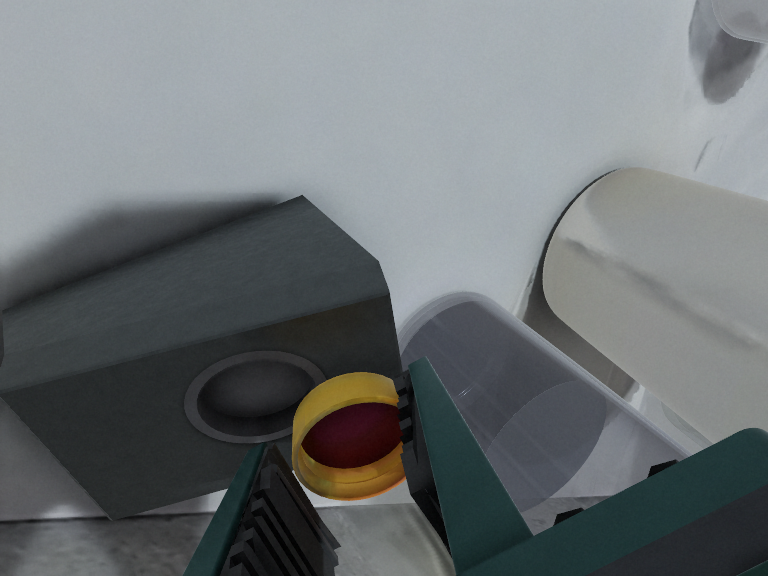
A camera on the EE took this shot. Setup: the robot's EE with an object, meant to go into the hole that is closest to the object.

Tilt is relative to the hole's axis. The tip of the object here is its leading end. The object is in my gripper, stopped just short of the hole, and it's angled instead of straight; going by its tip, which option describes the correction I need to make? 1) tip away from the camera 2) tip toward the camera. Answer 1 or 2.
2
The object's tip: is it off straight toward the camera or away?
Away, by 12°.
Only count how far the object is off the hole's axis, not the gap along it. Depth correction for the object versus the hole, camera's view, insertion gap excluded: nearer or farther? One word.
farther
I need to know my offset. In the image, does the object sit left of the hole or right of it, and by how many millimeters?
Right of it, 20 mm
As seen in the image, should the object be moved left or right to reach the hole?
Left
